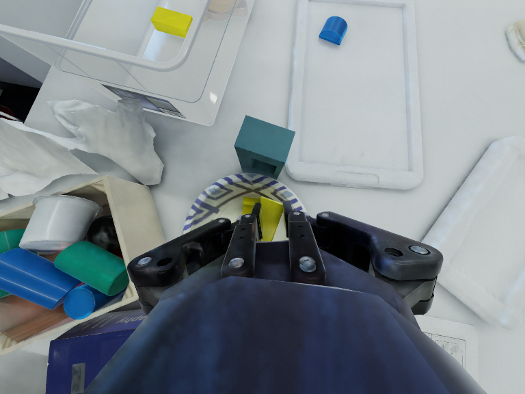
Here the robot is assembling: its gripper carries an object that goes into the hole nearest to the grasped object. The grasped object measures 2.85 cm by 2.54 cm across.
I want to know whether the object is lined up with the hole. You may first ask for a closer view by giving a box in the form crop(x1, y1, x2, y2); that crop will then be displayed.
crop(240, 130, 370, 260)
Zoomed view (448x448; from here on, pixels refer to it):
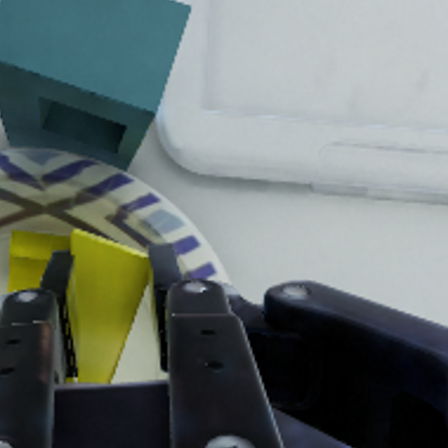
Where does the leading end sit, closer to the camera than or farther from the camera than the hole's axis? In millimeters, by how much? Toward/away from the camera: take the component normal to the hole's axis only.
Hard to tell from this view: probably between 9.0 mm closer and 2.0 mm farther. I'd look again from closer, or from another side.
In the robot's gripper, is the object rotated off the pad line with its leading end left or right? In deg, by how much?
23° right
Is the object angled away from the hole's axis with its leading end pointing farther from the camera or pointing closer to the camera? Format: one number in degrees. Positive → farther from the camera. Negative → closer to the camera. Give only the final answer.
-10
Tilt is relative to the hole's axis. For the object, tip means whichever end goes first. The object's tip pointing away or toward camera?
toward
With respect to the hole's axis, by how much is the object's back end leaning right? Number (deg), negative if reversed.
-1
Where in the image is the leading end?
(112, 243)
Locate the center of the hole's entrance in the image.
(80, 127)
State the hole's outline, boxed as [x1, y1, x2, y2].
[38, 95, 127, 154]
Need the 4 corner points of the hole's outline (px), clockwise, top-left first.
(38, 95), (127, 125), (116, 154), (41, 128)
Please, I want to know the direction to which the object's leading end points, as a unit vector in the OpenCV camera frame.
[0.34, -0.94, -0.04]
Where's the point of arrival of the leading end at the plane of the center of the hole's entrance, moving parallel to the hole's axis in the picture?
(145, 143)
